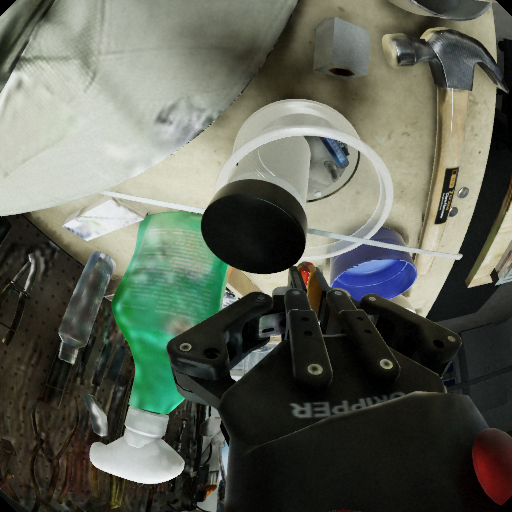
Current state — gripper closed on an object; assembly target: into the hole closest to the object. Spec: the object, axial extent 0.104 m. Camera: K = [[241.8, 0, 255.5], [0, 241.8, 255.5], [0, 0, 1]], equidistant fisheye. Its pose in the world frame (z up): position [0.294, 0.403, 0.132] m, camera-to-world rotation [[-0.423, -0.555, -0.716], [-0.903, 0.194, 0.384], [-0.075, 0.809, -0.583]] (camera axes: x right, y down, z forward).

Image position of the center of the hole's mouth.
[341, 72]
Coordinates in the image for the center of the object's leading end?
[307, 265]
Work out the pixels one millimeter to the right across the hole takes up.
1.8
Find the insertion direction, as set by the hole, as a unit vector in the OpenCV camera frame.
[0.09, -0.89, -0.45]
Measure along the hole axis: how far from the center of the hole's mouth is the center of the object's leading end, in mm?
121 mm
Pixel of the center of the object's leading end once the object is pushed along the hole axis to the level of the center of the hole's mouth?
[337, 70]
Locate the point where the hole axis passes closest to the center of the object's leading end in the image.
[310, 264]
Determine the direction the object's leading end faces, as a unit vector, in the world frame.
[0.85, -0.41, -0.33]
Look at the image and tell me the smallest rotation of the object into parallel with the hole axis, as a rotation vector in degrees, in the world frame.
[3, 8, -2]
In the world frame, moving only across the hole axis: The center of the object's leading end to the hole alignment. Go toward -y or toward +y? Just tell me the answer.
-y
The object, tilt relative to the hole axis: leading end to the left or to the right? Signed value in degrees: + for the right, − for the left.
-1
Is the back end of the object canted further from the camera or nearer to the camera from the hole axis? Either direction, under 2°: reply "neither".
further
